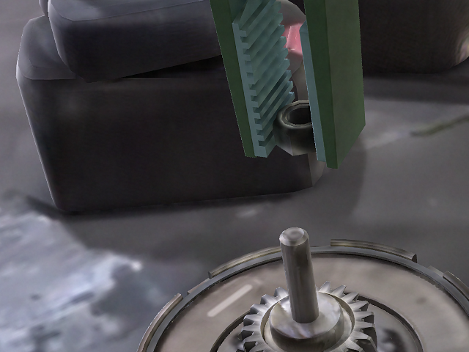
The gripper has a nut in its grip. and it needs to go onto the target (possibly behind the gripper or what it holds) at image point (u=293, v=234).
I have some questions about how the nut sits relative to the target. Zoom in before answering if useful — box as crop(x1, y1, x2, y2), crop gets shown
crop(200, 80, 390, 270)
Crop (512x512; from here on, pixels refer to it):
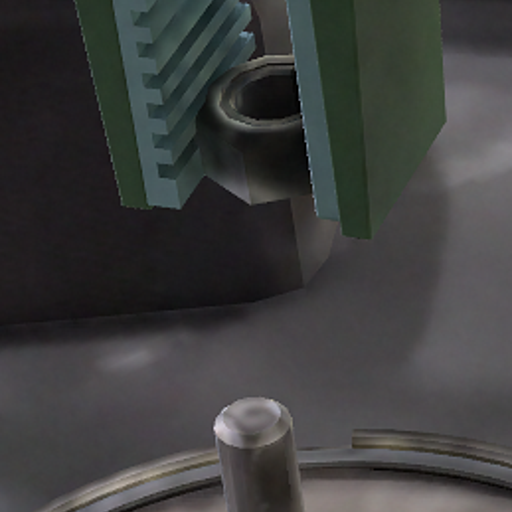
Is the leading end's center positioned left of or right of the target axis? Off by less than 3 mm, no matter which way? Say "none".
Right
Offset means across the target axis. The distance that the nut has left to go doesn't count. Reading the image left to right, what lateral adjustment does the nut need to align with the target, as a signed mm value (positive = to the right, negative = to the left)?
-8.0 mm
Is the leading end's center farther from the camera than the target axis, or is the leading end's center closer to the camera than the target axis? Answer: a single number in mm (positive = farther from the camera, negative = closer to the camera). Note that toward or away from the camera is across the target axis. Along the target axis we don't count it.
3.5
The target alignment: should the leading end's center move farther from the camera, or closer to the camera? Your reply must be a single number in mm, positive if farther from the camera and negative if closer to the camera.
-3.5
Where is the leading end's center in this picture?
[283, 155]
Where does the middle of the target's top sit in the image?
[251, 415]
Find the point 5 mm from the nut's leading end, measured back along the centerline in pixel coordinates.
[278, 118]
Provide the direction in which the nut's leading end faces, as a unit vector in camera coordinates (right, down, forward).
[0.15, 0.80, 0.58]
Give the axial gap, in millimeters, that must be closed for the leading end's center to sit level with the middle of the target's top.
33.9 mm
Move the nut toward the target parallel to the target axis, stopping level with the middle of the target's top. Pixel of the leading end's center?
[315, 387]
